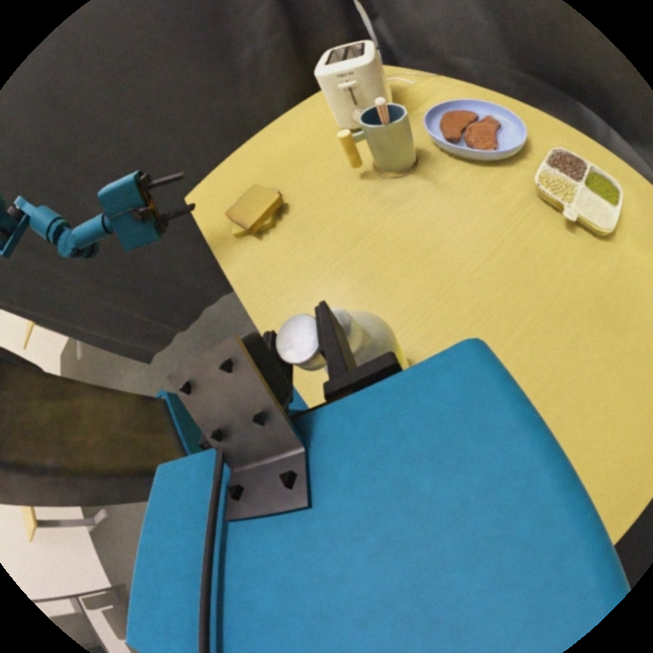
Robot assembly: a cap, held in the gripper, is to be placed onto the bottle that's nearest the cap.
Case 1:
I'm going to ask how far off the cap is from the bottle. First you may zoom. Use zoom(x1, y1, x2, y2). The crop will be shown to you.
zoom(230, 280, 390, 440)
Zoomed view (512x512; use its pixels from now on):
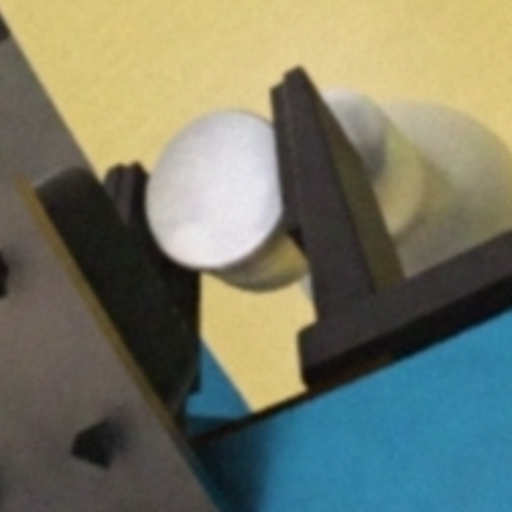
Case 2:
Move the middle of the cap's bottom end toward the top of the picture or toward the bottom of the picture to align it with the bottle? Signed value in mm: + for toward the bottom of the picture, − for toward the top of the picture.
-14
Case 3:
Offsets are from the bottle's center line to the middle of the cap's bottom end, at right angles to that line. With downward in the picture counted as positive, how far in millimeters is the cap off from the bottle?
+14 mm
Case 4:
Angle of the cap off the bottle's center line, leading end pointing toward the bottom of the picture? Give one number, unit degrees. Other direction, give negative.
1
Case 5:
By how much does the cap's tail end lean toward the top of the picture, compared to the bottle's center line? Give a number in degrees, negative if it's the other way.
1
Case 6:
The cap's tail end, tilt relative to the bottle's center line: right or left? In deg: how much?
left, 1°
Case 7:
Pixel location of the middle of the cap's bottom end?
(268, 220)
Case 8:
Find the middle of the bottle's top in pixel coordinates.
(327, 152)
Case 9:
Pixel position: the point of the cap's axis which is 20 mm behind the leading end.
(220, 189)
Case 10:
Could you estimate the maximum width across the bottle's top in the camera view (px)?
139 px
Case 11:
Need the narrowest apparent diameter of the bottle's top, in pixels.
123 px
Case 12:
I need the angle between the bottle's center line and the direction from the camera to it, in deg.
27°
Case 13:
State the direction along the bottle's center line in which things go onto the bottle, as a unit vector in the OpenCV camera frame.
[0.36, 0.31, 0.88]
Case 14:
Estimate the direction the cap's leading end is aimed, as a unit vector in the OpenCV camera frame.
[0.37, 0.33, 0.87]
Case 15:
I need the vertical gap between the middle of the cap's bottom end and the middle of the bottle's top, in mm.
4 mm
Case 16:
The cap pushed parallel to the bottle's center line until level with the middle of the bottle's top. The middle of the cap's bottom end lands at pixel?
(275, 224)
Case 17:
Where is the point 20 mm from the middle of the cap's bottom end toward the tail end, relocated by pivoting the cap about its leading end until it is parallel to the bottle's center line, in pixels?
(221, 192)
